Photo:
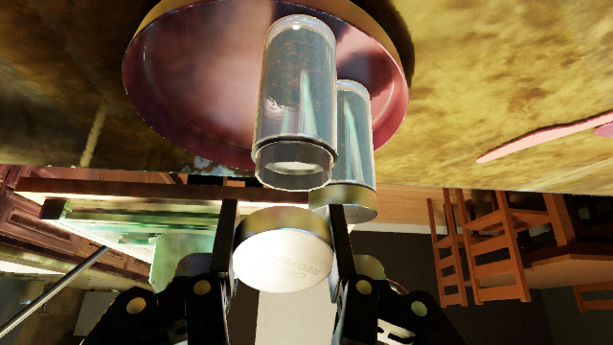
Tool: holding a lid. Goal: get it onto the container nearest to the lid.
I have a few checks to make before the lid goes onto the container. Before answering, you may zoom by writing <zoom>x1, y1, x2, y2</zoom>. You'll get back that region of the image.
<zoom>200, 120, 370, 290</zoom>
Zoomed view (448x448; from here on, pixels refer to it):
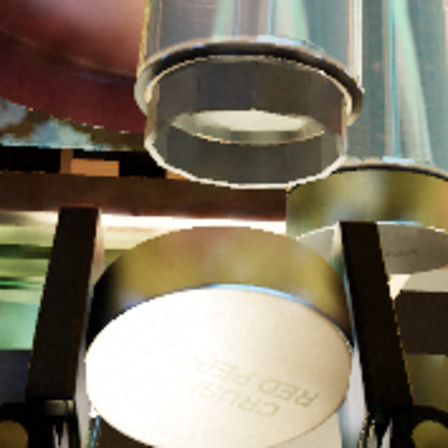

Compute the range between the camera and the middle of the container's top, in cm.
15.6 cm

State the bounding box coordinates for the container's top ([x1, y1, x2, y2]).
[144, 106, 347, 188]

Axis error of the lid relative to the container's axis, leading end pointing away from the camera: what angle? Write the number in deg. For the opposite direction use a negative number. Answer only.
28

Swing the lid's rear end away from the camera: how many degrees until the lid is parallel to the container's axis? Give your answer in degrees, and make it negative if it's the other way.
28

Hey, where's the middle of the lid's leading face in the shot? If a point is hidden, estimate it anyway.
(220, 317)

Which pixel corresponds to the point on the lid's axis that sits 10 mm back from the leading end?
(220, 366)

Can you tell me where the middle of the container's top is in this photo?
(247, 151)

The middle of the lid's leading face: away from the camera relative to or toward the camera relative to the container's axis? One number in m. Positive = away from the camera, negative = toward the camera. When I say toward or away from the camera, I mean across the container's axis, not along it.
-0.0017

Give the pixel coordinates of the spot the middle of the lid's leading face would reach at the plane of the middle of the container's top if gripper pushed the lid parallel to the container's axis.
(230, 147)

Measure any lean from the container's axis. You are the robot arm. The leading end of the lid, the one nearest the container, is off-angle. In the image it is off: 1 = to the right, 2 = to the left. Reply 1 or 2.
2

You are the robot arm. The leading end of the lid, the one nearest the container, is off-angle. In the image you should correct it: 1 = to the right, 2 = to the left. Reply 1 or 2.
1

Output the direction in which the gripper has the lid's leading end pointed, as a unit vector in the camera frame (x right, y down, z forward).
[-0.06, -0.61, 0.79]
